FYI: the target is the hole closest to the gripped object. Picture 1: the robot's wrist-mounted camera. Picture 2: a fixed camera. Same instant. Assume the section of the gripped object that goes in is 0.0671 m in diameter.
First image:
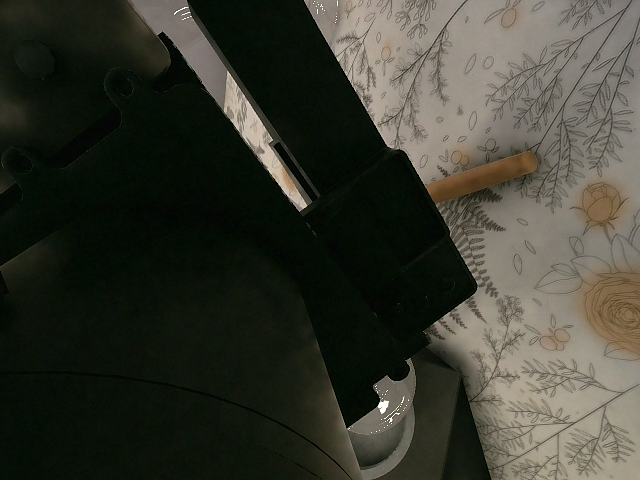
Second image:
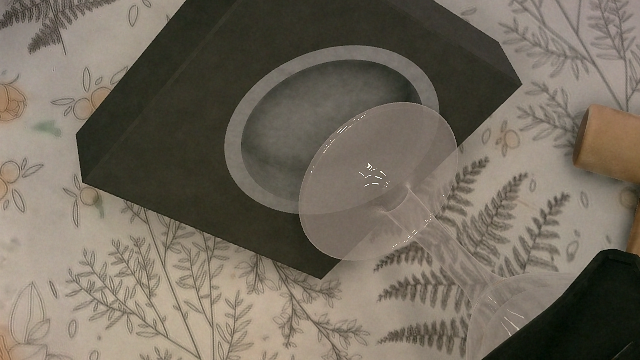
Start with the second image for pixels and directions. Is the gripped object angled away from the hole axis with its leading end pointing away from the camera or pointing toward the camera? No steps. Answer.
Away

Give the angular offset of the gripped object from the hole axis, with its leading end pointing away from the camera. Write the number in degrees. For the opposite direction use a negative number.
5

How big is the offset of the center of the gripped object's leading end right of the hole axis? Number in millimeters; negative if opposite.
9

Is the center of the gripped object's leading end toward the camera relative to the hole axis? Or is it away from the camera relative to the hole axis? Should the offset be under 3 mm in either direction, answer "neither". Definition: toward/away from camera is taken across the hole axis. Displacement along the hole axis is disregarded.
Away

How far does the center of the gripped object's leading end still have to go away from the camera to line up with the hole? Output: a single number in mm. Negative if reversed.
-21
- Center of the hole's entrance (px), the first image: [355, 412]
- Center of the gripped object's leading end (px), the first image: [367, 380]
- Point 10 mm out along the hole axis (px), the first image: [353, 412]
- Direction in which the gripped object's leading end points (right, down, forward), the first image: [0.43, 0.53, 0.73]
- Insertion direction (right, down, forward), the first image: [0.21, 0.42, 0.88]
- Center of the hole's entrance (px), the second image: [333, 134]
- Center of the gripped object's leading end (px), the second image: [378, 181]
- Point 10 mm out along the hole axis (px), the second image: [340, 152]
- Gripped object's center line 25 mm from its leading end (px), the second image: [412, 216]
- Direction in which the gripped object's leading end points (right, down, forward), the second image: [-0.45, -0.49, 0.74]
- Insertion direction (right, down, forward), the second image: [-0.23, -0.67, 0.70]
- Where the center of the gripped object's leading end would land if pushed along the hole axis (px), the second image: [371, 163]
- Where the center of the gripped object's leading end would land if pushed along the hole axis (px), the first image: [368, 381]

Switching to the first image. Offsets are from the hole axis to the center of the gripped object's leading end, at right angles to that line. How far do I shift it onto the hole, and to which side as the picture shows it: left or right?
11 mm to the left

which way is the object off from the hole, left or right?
right
